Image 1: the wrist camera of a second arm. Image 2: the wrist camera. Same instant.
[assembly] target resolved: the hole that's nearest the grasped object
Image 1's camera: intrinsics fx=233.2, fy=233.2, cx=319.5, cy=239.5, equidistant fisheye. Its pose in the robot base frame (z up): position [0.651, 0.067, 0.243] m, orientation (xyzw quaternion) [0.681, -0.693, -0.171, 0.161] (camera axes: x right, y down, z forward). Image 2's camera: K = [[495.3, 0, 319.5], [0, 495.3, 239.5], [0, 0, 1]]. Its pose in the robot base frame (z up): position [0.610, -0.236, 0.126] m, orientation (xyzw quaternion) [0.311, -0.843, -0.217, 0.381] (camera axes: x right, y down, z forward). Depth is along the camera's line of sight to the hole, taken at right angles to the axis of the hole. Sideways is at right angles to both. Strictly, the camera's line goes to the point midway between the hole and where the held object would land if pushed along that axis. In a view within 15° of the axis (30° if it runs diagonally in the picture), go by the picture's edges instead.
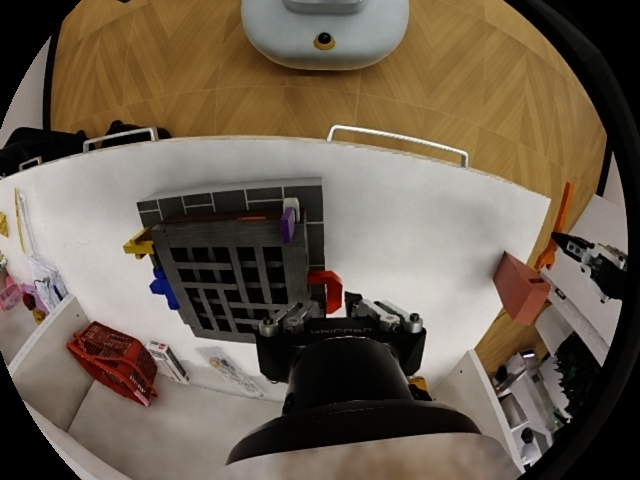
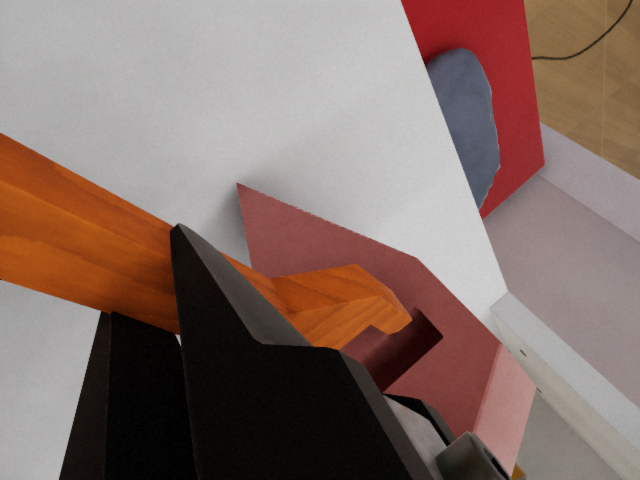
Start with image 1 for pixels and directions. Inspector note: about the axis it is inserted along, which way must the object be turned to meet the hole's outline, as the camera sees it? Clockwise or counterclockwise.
counterclockwise
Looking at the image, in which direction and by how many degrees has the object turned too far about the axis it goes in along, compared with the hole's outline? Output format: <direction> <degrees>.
clockwise 5
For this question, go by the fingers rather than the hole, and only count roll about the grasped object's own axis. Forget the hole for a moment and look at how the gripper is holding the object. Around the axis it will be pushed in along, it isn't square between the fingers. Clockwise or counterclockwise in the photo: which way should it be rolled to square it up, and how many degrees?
counterclockwise, 3 degrees
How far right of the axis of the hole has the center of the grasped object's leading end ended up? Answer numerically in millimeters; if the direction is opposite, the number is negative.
0
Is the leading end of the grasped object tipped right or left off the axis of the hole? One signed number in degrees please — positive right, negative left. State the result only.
1
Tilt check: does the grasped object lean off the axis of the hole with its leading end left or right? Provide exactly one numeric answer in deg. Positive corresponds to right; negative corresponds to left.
1
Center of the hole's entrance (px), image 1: x=536, y=280
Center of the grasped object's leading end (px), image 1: x=542, y=269
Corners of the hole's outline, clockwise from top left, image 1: x=527, y=279, x=540, y=277, x=545, y=282, x=532, y=283
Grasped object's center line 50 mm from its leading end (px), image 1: x=556, y=233
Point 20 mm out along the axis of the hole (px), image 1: x=542, y=267
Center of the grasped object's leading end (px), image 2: x=342, y=352
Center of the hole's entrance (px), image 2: x=376, y=369
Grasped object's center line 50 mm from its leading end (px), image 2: x=152, y=271
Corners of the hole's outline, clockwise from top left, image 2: x=313, y=399, x=415, y=305, x=444, y=337, x=335, y=435
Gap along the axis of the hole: 18 mm
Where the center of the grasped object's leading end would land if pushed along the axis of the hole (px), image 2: x=376, y=370
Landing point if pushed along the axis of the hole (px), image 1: x=536, y=280
